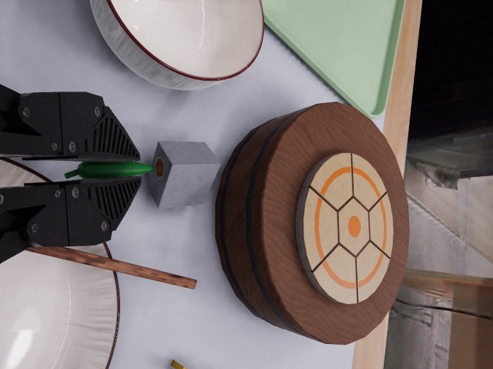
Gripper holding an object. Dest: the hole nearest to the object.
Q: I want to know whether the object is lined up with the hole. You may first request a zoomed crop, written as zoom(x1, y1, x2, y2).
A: zoom(70, 110, 170, 210)
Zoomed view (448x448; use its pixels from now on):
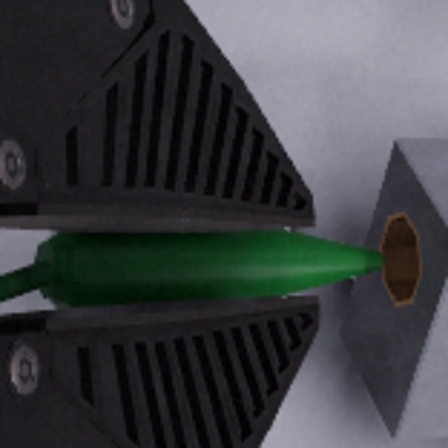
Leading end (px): (379, 260)
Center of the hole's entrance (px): (400, 259)
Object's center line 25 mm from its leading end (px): (219, 264)
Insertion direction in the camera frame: [0.78, -0.06, 0.62]
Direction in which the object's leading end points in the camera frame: [0.68, -0.06, 0.73]
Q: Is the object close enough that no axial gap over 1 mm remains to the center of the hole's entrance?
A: No
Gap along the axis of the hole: 4 mm
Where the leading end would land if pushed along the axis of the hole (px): (402, 259)
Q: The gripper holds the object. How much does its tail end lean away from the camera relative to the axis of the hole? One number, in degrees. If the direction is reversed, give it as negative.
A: -8
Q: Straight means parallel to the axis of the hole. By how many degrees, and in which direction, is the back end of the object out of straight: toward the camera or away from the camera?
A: 8°, toward the camera
